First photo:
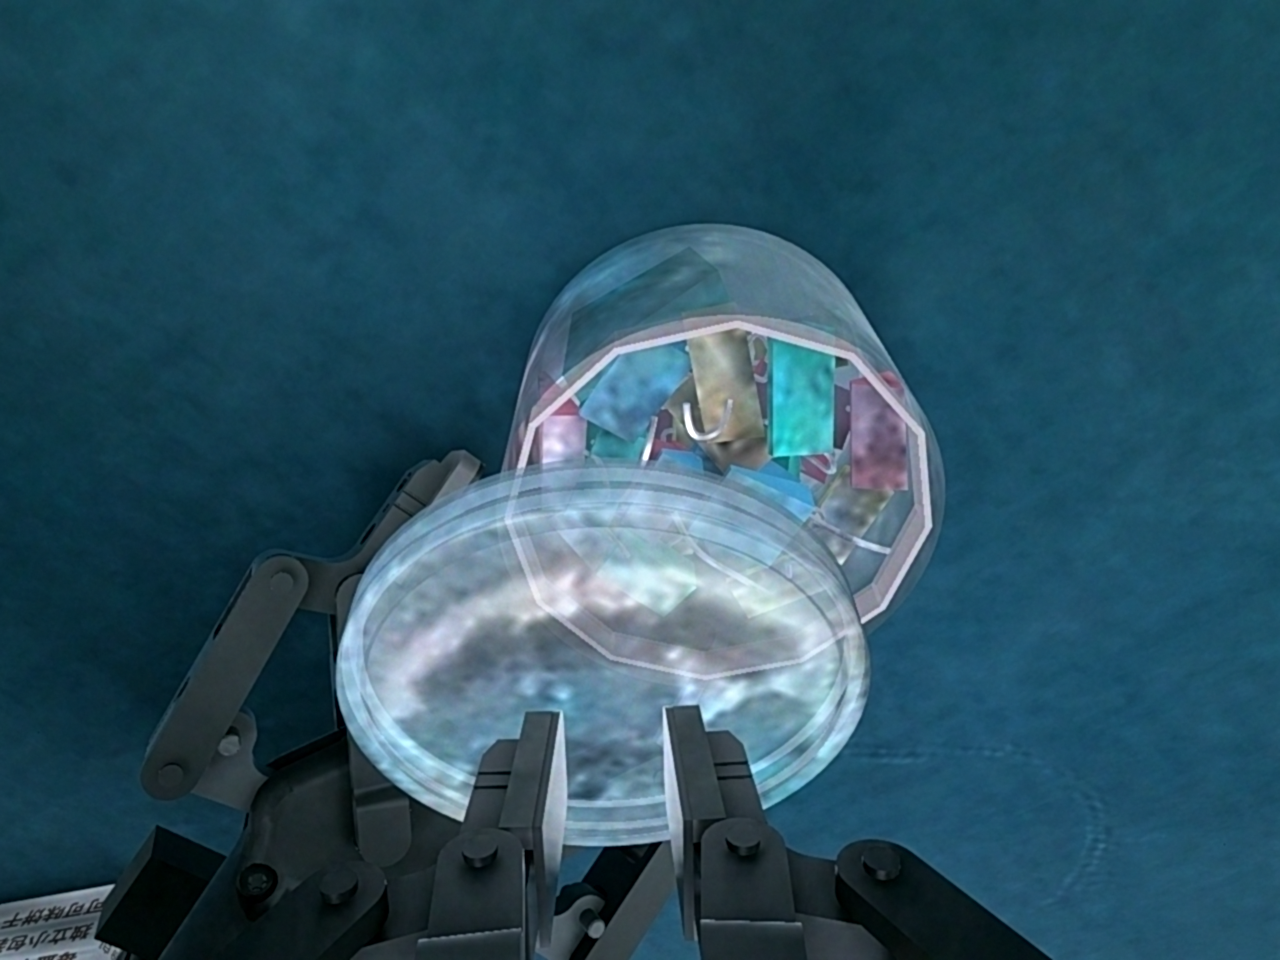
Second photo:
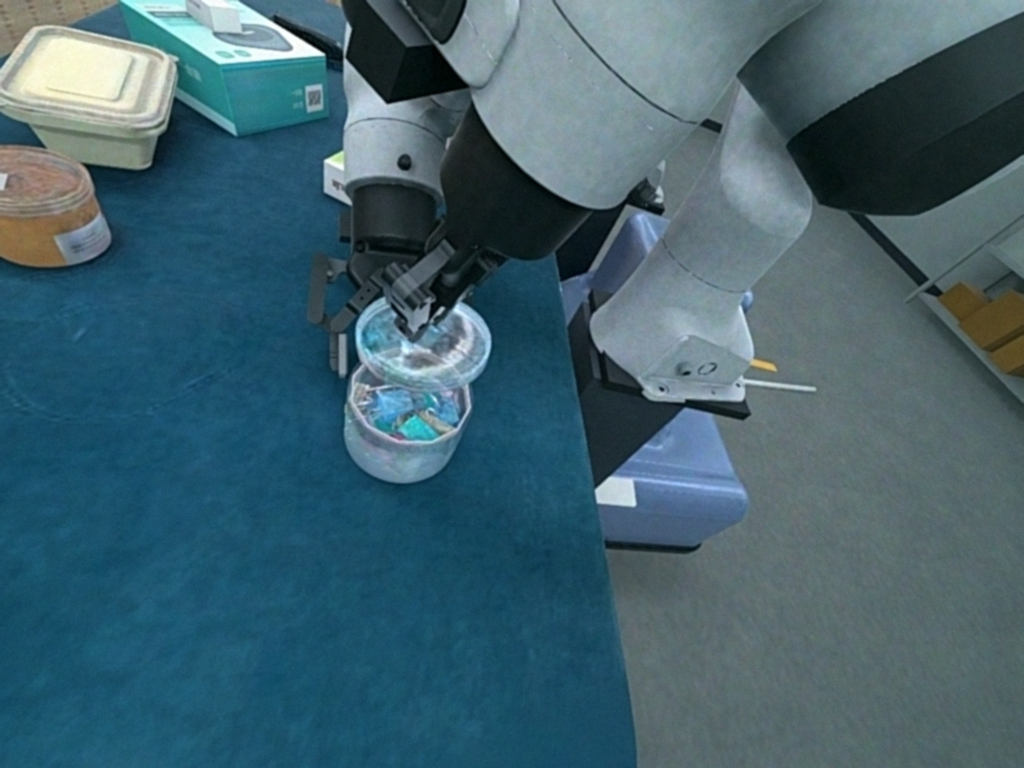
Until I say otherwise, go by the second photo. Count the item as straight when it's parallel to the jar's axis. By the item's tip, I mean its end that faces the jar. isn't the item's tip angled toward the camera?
yes
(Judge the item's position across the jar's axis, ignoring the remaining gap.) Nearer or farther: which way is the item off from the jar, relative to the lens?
Farther
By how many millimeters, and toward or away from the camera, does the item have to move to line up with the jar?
28.8 mm toward the camera.
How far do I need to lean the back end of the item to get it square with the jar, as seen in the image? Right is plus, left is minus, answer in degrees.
6°
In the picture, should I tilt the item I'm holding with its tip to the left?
Yes
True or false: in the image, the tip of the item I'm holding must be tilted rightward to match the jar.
False
